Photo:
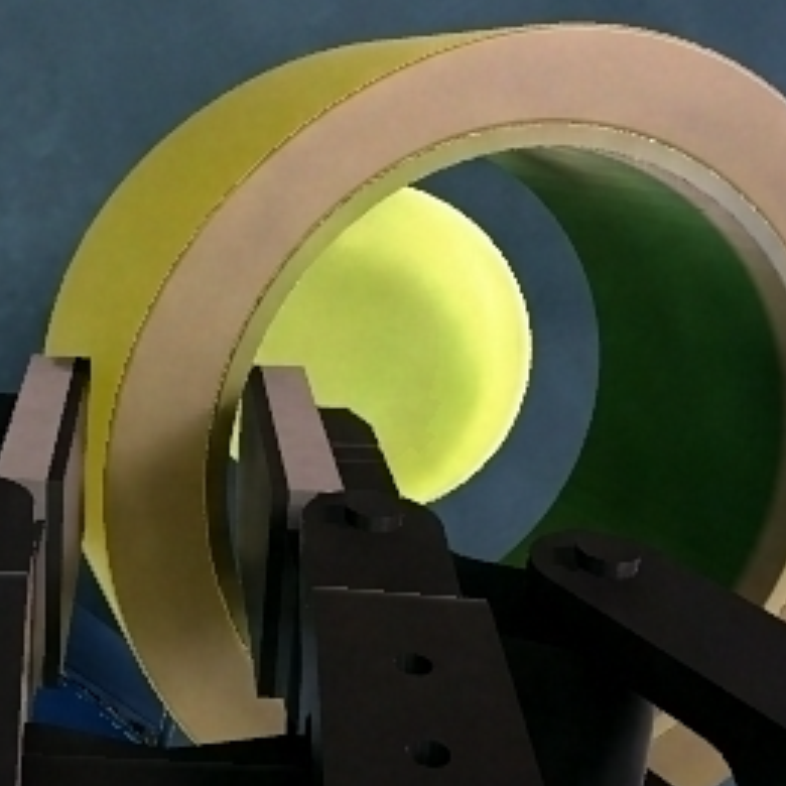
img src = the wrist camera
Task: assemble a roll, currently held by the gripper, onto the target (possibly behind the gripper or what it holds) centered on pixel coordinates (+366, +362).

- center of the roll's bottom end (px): (376, 377)
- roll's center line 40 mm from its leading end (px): (499, 444)
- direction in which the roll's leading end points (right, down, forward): [-0.21, -0.15, 0.97]
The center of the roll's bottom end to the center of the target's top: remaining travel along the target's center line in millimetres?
Hard to tell from nearly end-on: probably 8 to 32 mm. A look from the side would help.
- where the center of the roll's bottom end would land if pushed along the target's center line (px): (368, 363)
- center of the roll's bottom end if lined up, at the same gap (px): (374, 376)
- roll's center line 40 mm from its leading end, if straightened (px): (397, 411)
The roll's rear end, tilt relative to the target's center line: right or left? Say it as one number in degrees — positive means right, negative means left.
18.7
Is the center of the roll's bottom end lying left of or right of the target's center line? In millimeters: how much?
right, 0.4 mm
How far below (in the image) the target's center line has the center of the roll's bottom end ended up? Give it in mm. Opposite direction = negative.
0.1
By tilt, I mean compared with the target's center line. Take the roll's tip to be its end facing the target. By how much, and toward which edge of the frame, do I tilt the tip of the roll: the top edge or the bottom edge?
6.2° toward the bottom edge
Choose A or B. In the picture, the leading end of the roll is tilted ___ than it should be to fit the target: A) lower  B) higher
B
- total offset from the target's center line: 0.4 mm
